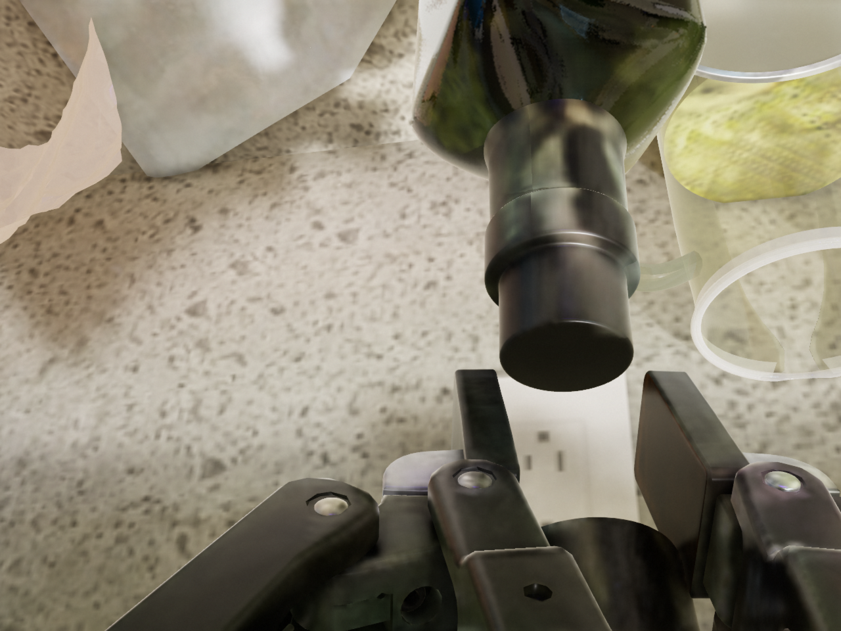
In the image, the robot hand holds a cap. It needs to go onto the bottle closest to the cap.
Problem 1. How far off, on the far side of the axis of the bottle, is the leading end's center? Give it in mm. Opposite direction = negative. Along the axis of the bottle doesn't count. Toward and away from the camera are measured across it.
-3.7

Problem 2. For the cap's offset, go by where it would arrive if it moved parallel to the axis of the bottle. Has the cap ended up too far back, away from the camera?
No

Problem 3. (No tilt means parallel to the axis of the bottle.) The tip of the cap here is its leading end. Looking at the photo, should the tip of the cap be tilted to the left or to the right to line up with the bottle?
To the right.

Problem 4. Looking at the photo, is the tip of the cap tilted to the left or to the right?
To the left.

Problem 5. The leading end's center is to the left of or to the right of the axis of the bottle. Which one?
right

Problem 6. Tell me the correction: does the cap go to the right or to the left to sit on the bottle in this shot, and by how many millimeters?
To the left, 1.1 millimeters

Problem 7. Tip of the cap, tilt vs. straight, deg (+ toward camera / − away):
-10.5°

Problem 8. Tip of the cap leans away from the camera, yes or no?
Yes

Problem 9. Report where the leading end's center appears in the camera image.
(584, 568)

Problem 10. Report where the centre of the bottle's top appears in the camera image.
(566, 359)

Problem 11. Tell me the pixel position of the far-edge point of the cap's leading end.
(588, 616)

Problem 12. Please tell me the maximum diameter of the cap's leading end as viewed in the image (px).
192 px

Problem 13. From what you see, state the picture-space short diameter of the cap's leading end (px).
101 px

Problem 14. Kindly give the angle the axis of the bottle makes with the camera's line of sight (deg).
57.6°

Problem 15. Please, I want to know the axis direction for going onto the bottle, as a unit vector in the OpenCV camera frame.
[0.04, -0.82, 0.57]

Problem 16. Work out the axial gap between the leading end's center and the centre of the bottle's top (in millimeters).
41.3 mm

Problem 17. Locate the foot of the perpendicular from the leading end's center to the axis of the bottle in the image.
(578, 577)

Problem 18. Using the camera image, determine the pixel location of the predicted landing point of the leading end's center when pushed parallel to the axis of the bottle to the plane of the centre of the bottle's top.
(571, 348)

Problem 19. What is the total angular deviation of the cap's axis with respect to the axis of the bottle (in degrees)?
11.4°

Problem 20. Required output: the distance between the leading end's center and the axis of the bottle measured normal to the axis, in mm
3.9 mm
